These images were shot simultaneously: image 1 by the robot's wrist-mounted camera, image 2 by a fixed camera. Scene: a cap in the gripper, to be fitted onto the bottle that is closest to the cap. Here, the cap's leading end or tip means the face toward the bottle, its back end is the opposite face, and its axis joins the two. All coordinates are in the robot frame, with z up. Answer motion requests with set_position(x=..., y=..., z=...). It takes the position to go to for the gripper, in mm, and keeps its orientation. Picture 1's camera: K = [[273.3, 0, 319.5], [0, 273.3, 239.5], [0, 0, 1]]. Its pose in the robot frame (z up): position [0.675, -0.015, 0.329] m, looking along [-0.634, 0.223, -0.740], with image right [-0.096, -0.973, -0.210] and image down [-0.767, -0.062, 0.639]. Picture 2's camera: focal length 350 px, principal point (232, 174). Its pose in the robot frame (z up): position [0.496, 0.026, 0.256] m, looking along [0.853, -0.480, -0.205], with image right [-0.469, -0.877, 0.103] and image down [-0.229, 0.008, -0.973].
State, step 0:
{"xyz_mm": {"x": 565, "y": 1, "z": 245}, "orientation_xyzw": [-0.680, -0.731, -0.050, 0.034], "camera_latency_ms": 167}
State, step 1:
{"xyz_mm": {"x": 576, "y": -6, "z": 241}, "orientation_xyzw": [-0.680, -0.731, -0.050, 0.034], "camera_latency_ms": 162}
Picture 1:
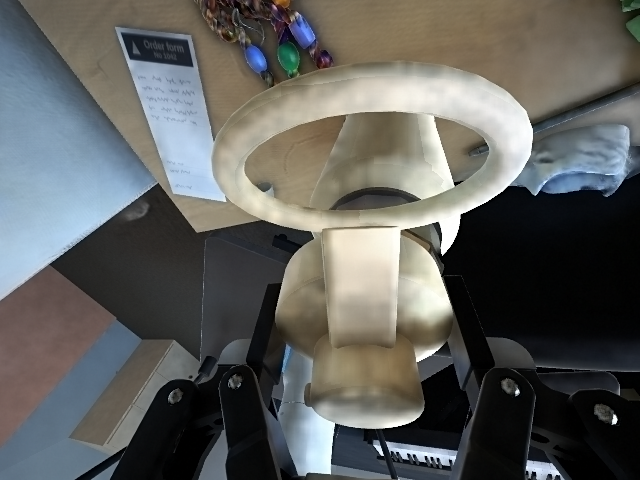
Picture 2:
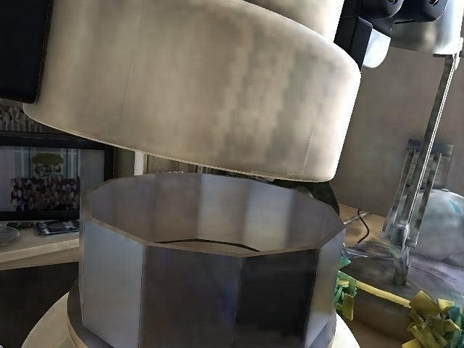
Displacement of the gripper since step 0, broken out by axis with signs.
{"x": 11, "y": -7, "z": -4}
